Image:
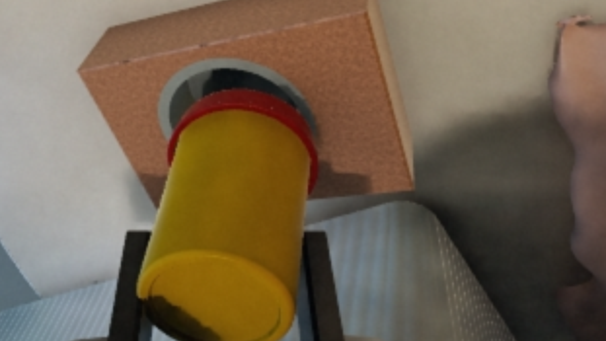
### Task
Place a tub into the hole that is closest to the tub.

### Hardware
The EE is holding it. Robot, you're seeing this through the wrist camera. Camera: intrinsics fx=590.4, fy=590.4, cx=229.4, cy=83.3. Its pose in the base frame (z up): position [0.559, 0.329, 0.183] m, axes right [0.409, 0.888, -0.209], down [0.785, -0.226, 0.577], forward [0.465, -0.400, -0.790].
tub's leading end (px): [245, 145]
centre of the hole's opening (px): [234, 125]
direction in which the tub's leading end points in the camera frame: [0.15, -0.55, 0.82]
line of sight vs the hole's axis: 41.5 degrees
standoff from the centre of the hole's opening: 13 mm
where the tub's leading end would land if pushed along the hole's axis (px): [253, 117]
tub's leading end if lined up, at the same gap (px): [226, 152]

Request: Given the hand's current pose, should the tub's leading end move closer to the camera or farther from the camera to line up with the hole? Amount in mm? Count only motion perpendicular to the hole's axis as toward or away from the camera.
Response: 5 mm farther

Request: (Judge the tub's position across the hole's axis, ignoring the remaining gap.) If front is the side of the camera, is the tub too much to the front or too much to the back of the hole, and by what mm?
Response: Too much to the front, 5 mm.

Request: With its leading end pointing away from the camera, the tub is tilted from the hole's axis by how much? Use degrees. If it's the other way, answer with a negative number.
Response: +2.8

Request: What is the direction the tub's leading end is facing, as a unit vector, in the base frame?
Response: [0.01, -0.07, -1.00]

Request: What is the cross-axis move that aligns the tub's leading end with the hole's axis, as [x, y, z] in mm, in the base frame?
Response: [1.4, -7.2, 0.0]

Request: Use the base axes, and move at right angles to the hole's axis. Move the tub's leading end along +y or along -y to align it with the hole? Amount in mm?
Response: 7 mm -y

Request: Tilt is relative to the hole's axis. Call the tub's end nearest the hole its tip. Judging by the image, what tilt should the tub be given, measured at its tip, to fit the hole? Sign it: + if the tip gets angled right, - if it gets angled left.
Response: 3.2°
